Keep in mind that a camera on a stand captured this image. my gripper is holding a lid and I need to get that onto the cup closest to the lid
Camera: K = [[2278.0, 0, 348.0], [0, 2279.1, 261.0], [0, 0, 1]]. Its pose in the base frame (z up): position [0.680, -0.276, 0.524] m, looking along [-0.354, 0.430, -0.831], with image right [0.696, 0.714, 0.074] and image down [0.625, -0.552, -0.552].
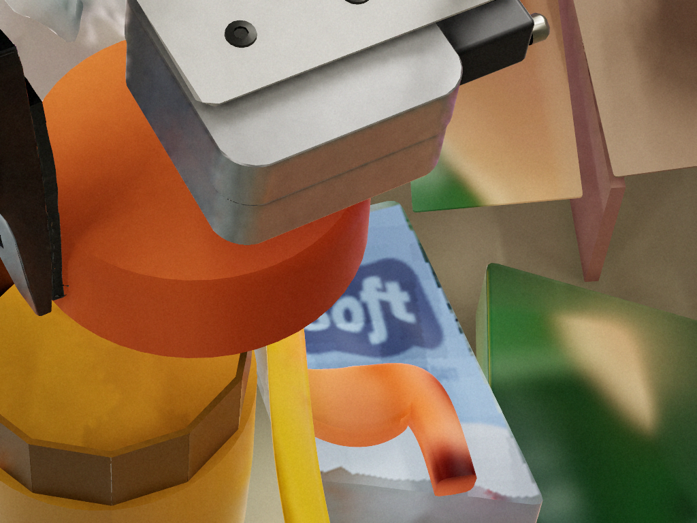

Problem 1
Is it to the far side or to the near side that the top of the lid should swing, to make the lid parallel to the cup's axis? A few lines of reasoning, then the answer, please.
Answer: If it were straight, the lid would be seen about 34° from end-on
It's seen about 39° from end-on
Its top leans 39 - 34 = 5° to the far side, so its lower end points to the near side
Answer: near side

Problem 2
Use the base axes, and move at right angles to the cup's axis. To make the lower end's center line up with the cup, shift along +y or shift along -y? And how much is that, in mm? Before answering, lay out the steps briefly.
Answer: Move right ≈ -19.6 mm, along [0.66, 0.75, 0.00]
Move to the far side ≈ -14.3 mm, along [-0.75, 0.66, 0.00]
y: -19.6 × 0.75 + -14.3 × 0.66 = -24.1 mm
Answer: 24.1 mm -y

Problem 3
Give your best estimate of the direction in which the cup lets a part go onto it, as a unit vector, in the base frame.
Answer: [0.00, 0.00, -1.00]

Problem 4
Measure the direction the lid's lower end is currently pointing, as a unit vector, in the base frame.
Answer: [0.09, -0.04, -1.00]

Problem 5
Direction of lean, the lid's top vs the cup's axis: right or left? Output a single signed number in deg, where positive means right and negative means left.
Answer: -2

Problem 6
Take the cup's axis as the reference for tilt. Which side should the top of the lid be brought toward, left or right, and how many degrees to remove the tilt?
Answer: Right, 2°

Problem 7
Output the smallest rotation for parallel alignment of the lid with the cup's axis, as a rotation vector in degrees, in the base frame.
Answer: [2, 5, 0]

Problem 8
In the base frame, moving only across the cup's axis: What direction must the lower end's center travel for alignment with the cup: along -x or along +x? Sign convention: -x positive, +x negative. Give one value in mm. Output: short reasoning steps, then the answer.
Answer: Move right ≈ -19.6 mm, along [0.66, 0.75, 0.00]
Move to the far side ≈ -14.3 mm, along [-0.75, 0.66, 0.00]
x: -19.6 × 0.66 + -14.3 × -0.75 = -2.2 mm
Answer: 2.2

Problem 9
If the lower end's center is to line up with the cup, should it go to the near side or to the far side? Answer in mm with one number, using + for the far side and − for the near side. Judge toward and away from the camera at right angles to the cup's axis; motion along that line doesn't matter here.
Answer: -14.3

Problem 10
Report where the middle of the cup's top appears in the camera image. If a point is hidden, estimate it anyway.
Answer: [100, 322]

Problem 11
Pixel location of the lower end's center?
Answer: [196, 223]

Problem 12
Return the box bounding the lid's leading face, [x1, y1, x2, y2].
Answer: [24, 97, 368, 361]

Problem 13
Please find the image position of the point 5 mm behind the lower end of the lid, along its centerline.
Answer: [196, 207]

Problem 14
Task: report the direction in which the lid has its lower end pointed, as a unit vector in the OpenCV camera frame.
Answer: [-0.04, 0.62, 0.78]

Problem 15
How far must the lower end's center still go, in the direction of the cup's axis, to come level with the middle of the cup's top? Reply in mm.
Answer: 15.2 mm

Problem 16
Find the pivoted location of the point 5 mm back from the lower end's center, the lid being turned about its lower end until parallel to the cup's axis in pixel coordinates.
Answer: [197, 209]

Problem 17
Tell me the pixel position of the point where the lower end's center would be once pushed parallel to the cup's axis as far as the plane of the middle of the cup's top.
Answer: [195, 264]
